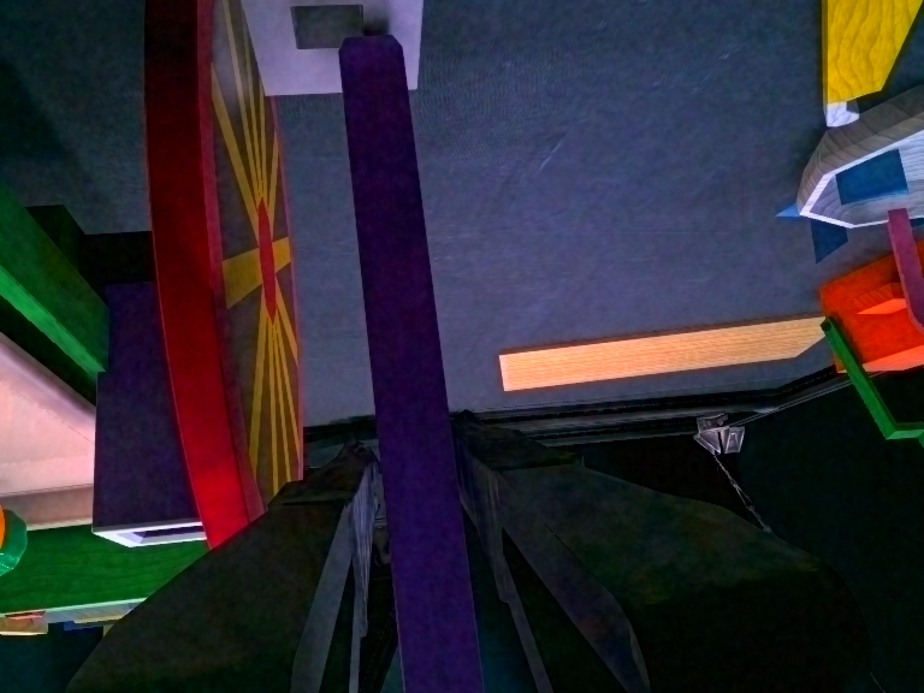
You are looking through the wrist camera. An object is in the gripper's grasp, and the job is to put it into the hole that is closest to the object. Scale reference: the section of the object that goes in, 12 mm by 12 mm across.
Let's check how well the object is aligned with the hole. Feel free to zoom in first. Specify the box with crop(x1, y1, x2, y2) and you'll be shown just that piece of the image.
crop(240, 0, 570, 330)
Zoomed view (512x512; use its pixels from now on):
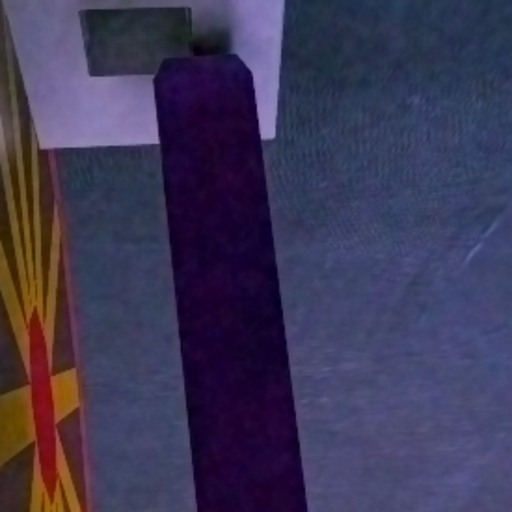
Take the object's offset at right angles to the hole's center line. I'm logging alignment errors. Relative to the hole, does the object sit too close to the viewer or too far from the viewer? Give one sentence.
It sits too far from the viewer.
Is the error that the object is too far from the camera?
Yes
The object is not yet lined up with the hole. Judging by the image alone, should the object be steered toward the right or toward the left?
Toward the left
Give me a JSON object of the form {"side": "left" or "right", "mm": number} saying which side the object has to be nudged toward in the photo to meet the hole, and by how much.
{"side": "left", "mm": 7}
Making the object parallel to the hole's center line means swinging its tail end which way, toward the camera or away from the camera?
Away
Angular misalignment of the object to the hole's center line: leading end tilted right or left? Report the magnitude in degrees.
Left, 1°
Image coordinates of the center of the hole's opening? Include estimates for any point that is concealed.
(138, 42)
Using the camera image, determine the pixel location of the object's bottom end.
(201, 77)
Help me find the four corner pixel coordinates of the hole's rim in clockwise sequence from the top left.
(78, 9), (191, 6), (193, 73), (89, 76)
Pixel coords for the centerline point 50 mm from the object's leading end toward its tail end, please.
(244, 452)
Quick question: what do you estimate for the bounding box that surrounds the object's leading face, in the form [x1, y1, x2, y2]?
[158, 48, 242, 104]
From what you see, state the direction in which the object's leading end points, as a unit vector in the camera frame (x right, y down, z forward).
[-0.13, -0.96, 0.27]
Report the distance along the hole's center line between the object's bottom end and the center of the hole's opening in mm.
3 mm
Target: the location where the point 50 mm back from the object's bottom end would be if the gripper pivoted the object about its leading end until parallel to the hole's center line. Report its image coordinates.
(234, 457)
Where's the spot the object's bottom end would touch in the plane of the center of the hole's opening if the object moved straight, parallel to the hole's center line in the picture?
(199, 56)
